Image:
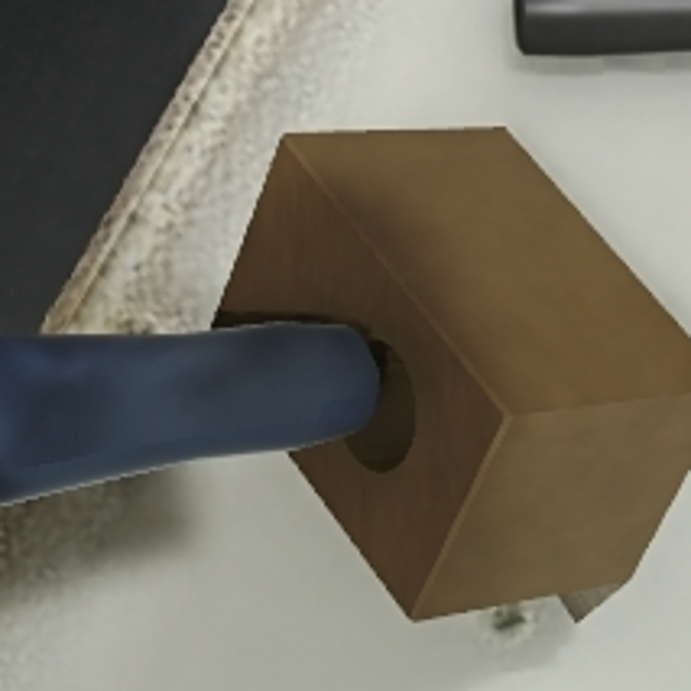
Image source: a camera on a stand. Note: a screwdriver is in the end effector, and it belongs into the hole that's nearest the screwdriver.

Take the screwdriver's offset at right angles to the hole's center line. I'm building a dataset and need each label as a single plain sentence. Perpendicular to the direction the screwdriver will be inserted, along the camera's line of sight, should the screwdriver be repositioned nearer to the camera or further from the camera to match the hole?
It should be repositioned further from the camera.

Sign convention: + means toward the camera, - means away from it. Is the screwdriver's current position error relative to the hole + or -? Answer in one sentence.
The error is +.

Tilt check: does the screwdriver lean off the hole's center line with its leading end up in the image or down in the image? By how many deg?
0 deg

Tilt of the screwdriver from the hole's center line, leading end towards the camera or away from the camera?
Towards

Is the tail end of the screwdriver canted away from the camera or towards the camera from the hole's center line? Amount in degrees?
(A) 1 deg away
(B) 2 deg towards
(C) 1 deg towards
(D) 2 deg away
D

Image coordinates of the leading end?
(365, 377)

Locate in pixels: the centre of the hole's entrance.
(375, 405)

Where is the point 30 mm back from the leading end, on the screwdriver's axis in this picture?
(47, 413)

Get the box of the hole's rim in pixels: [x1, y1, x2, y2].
[335, 338, 416, 472]

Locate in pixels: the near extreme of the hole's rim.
(415, 401)

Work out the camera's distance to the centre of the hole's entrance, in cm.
21.3 cm

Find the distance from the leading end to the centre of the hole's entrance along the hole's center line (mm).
2.0 mm

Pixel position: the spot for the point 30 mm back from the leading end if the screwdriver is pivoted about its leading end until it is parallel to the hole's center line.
(53, 411)

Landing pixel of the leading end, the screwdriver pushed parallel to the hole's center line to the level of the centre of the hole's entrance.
(383, 375)
